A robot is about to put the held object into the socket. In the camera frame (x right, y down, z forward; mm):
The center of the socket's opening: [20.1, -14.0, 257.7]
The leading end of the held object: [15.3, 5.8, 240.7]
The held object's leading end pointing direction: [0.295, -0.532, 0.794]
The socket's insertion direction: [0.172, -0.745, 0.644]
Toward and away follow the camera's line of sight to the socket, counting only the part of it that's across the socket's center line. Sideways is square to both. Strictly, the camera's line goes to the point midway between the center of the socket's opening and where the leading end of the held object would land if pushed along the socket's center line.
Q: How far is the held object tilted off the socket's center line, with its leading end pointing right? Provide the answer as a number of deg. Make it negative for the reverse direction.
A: 8
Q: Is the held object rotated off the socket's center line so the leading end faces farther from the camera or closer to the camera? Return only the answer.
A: Farther
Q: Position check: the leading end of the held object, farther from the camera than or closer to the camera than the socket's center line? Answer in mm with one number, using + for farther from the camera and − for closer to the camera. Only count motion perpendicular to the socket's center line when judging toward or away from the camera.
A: 0.2
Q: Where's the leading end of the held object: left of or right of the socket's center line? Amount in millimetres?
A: 0.3 mm left
